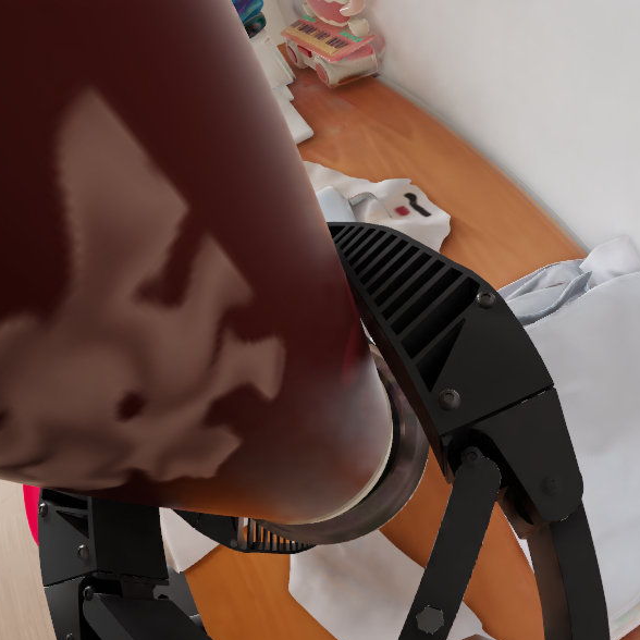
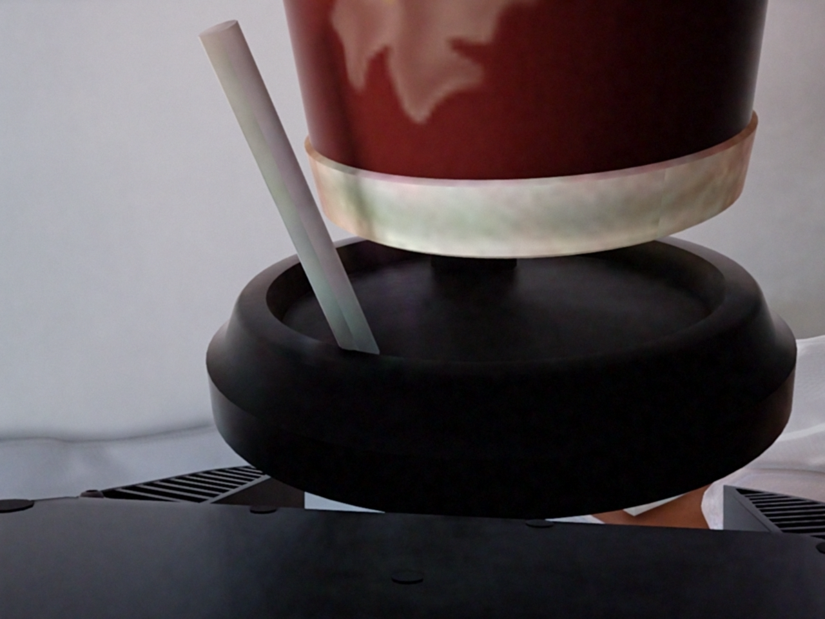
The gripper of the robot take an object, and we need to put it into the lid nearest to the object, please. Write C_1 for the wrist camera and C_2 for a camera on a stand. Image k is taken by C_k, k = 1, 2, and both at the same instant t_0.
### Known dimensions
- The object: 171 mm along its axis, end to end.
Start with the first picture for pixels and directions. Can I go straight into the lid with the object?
No. Swing the object's top 4.5 degrees right and 2.9 degrees down in the image, pivoting on its lower end. Shift the object 6.0 mm up in the image. Then guide it straight in.
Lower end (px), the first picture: [305, 435]
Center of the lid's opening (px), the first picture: [316, 430]
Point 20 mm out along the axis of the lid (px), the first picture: [302, 416]
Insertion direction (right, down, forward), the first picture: [0.29, 0.28, 0.92]
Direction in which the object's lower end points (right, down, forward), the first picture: [0.36, 0.32, 0.88]
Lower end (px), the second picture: [525, 184]
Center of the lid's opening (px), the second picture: [491, 280]
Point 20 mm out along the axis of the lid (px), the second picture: [487, 155]
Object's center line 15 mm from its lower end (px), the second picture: [522, 87]
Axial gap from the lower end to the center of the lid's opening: 14.9 mm
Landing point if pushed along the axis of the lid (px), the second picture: [526, 275]
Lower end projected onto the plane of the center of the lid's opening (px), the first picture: [315, 444]
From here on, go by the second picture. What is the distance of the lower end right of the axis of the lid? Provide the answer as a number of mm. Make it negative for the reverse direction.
5.6
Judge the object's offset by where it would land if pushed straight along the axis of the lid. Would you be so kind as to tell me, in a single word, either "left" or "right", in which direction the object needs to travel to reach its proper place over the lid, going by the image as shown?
left
